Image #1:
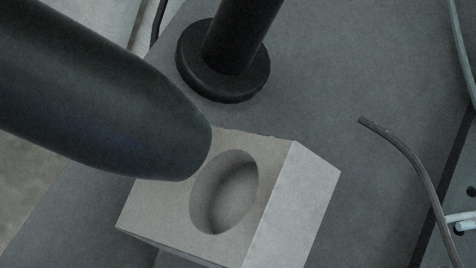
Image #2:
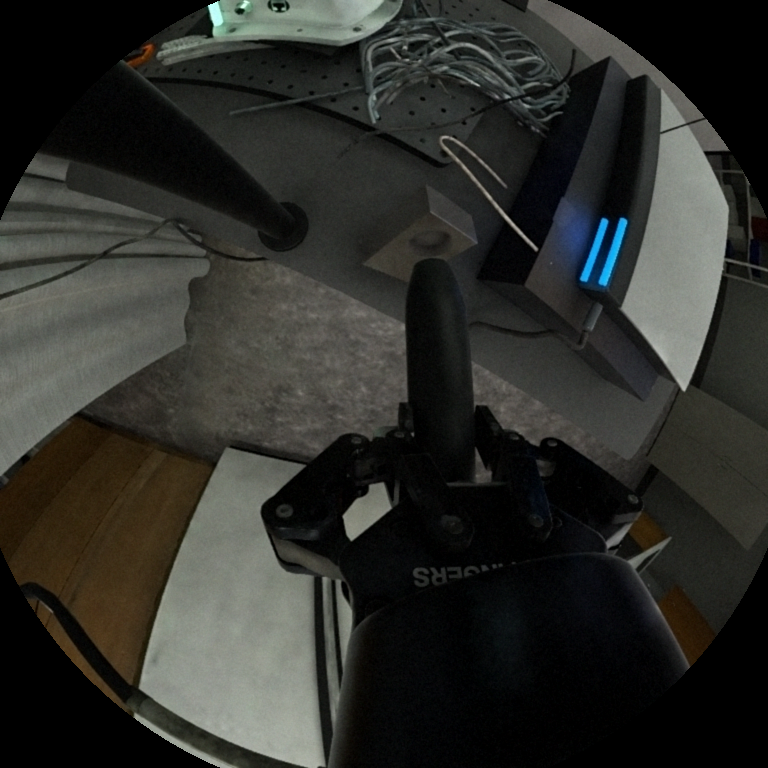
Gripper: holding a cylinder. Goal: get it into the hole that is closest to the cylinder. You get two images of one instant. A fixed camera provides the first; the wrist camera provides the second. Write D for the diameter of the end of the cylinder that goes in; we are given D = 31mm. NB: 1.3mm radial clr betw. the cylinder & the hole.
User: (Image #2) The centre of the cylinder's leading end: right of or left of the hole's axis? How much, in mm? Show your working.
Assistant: Leading end at (431, 266), hole at (430, 243)
Gap along the axis ≈ 25.2 mm
Pushed straight in, it lands at (428, 237)
Its miss has a component of 1.4 px left
Scale that way ≈ 1.4 px/mm
Offset = 1.4 / 1.4 = 1.0 mm
=> 1.0 mm left

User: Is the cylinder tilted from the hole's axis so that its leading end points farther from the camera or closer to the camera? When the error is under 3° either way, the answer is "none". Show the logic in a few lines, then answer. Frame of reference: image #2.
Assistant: If it were straight, the cylinder would be seen about 56° from end-on
It's seen about 60° from end-on
Its back end leans 60 - 56 = 4° farther from the camera, so its leading end points closer to the camera
=> closer

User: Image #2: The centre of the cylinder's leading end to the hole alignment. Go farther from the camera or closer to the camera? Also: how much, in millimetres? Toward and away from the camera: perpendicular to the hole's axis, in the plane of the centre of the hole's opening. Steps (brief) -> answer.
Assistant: Image #2: leading end at (431, 266), hole at (430, 243)
Image #1: leading end at (189, 149), hole at (222, 191)
Let g be the gap along the axis, d the offset away from image #2's camera, and s the offset to the right in image #2
s ≈ -1.0 mm
In image #2 it looks 15.1 mm out along the axis: 0.79 g + 0.62 d = 15.1
In image #1 it looks -7.0 mm across the axis (down is positive): 0.85 d + 0.52 s = -7.0
Solving: g = 25.1 mm, d = -7.6 mm
=> 7.6 mm farther
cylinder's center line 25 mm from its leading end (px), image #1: (133, 121)
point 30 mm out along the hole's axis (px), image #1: (165, 158)
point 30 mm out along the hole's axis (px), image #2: (434, 277)
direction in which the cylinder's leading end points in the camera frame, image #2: [-0.03, -0.99, 0.12]
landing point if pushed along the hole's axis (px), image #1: (237, 177)
